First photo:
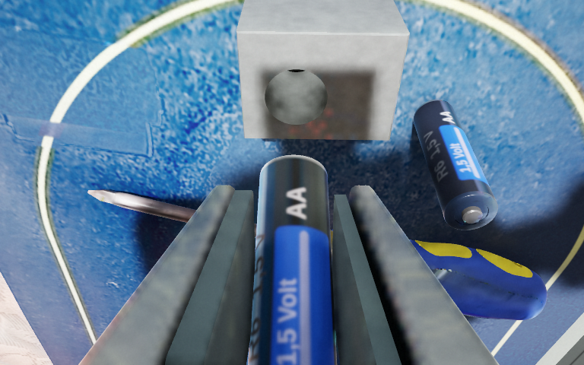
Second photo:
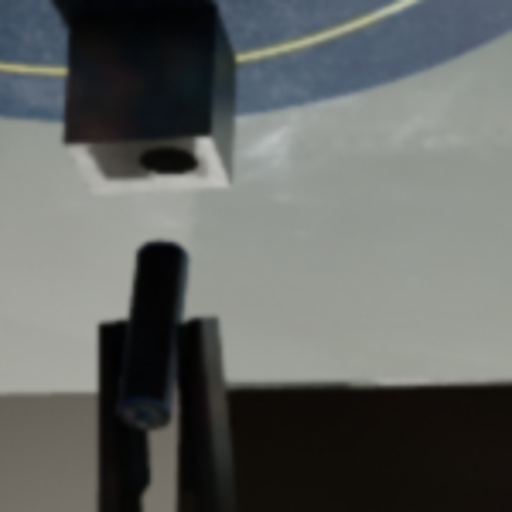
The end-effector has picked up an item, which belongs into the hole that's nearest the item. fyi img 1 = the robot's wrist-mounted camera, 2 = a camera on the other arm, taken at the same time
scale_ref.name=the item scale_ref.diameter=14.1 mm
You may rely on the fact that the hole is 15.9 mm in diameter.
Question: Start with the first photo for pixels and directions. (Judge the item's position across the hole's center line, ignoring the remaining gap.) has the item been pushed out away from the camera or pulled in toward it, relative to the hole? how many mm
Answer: pushed out away from the camera, 2.5 mm

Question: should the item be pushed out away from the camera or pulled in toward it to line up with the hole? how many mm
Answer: pulled in toward the camera, 2.5 mm

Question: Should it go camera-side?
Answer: Yes.

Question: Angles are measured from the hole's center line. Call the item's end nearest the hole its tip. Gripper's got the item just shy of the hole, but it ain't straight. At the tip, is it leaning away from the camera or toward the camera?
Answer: Toward

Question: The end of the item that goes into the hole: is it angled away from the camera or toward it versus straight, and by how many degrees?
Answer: Toward the camera, 13°

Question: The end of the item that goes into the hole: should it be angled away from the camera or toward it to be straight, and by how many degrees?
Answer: Away from the camera, 13°
